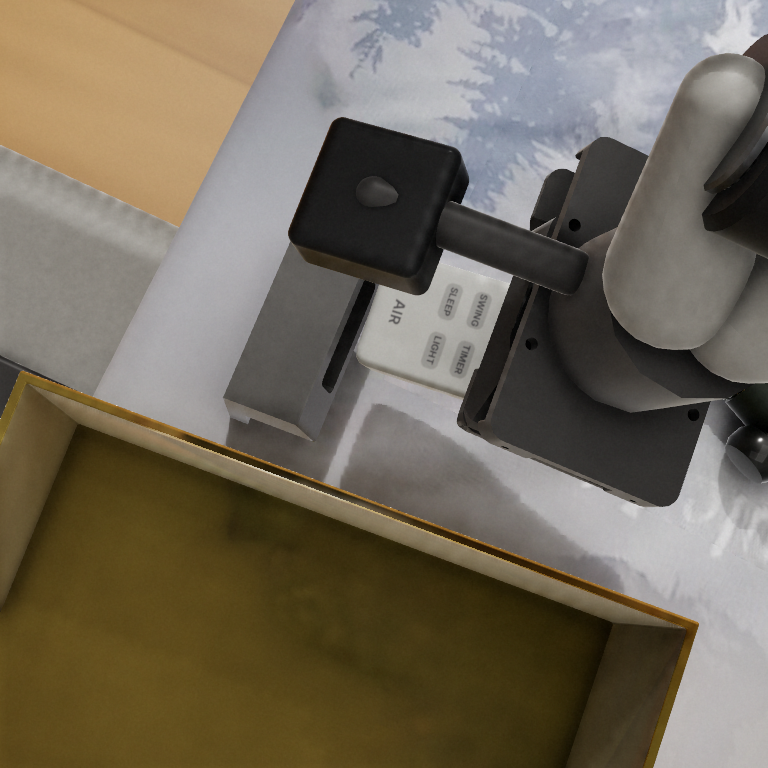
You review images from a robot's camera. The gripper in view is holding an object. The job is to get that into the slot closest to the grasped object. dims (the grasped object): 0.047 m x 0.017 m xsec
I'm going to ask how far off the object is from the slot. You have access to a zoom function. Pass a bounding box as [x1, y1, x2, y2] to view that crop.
[220, 110, 550, 440]
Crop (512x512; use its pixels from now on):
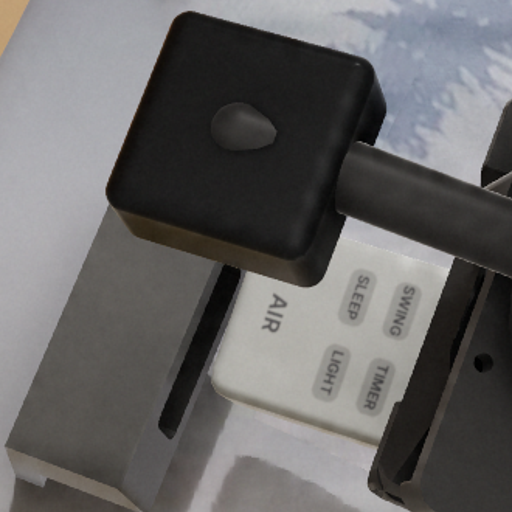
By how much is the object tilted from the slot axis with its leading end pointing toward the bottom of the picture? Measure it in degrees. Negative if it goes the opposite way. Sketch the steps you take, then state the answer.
Leading end at (240, 306)
30 mm back along its center line: (351, 341)
If it were straight, that would be at (350, 344)
The difference has a component of 3.6 px toward the top of the picture
At about 4.03 px/mm, that's 3.6 / 4.03 = 0.9 mm
Its tail end leans asin(0.9 / 30) = 2° that way, so its leading end points toward the bottom of the picture
=> 2
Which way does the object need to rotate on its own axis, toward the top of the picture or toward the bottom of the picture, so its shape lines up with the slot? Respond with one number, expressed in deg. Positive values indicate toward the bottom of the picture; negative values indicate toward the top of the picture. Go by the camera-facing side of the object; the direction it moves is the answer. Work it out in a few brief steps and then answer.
Across its leading end, its midline runs from (212, 387) to (268, 226)
Matched to the slot, that would run from (210, 385) to (270, 228)
So it's rolled about 6° toward the bottom of the picture
=> -6
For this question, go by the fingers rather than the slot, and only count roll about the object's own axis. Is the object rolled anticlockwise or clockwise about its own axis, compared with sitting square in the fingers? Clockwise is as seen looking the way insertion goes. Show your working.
Across its leading end, its midline runs from (212, 387) to (268, 226)
Square in the fingers, that would run from (210, 385) to (270, 228)
So it's rolled about 7° anticlockwise
=> Anticlockwise
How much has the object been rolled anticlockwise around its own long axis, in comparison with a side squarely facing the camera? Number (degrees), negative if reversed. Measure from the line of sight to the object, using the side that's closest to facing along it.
-7
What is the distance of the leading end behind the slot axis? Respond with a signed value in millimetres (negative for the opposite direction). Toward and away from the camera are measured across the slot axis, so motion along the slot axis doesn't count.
0.0
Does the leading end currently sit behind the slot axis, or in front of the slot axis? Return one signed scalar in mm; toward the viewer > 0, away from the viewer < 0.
0.0
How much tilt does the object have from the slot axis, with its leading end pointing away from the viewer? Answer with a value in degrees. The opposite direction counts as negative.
0
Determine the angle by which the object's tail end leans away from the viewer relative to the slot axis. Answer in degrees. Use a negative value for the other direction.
0
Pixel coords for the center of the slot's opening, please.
(200, 347)
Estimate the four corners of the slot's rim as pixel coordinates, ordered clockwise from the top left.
(229, 249), (243, 272), (171, 442), (156, 425)
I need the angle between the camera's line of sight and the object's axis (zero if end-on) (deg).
74
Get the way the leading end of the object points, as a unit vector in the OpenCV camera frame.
[-0.92, -0.30, 0.25]
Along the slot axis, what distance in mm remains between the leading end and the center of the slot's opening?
6.4 mm
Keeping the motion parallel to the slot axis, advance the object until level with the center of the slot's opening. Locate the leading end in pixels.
(217, 298)
